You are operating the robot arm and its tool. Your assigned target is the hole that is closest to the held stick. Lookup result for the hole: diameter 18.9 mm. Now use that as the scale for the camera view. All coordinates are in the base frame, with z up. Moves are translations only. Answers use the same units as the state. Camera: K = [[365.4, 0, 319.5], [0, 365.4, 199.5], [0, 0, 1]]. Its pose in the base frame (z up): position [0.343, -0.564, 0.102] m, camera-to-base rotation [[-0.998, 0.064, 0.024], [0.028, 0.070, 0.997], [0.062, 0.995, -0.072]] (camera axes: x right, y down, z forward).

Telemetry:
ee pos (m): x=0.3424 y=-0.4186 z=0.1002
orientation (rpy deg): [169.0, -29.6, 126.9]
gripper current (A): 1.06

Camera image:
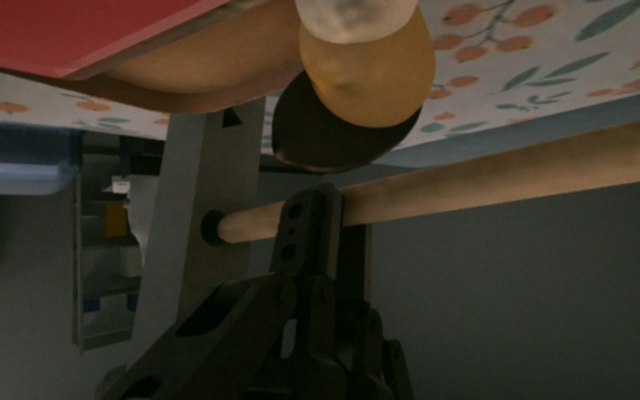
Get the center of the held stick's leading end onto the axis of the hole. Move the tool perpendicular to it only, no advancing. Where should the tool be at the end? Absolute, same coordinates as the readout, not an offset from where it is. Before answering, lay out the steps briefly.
Now at x=0.3424 y=-0.4186 z=0.1002
Move by x=0.0025 y=-0.0038 z=-0.0011
x: 0.3424 + 0.0025 = 0.3449
y: -0.4186 - 0.0038 = -0.4224
z: 0.1002 - 0.0011 = 0.0991
Answer: x=0.3449 y=-0.4224 z=0.0991
